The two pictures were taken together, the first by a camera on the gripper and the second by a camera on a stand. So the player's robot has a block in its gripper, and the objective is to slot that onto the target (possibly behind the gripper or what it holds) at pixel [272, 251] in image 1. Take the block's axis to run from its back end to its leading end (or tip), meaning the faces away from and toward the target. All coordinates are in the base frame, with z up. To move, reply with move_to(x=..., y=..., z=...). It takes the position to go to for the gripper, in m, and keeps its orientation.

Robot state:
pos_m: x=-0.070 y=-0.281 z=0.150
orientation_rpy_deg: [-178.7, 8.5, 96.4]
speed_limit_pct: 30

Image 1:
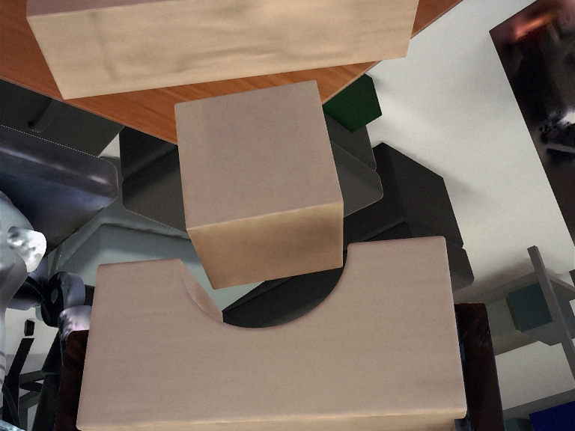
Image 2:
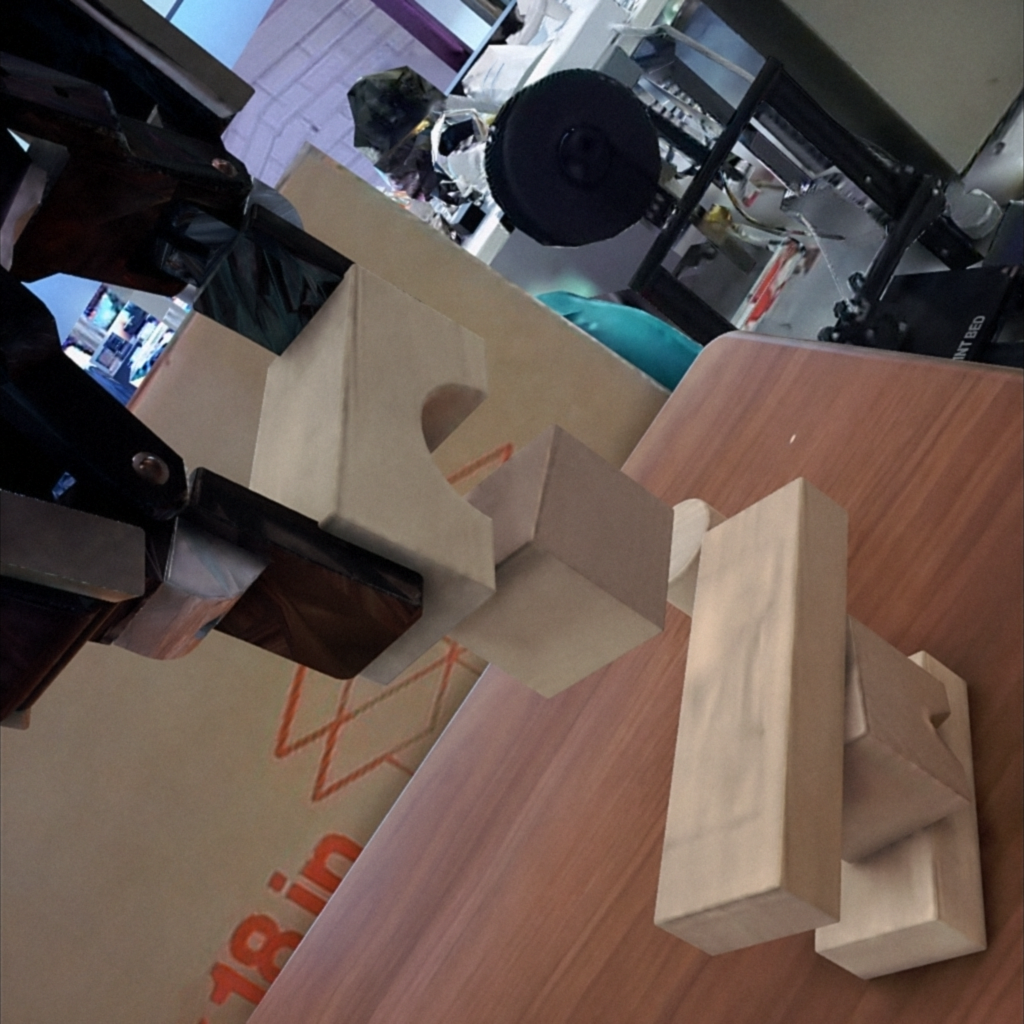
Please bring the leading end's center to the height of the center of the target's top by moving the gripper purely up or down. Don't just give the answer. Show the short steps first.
Now at x=-0.070 y=-0.281 z=0.150
Move by x=0.000 y=0.000 z=-0.008
x: -0.070 + 0.000 = -0.070
y: -0.281 + 0.000 = -0.281
z: 0.150 - 0.008 = 0.142
Answer: move_to(x=-0.070, y=-0.281, z=0.142)
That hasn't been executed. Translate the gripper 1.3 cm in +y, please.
move_to(x=-0.070, y=-0.268, z=0.150)
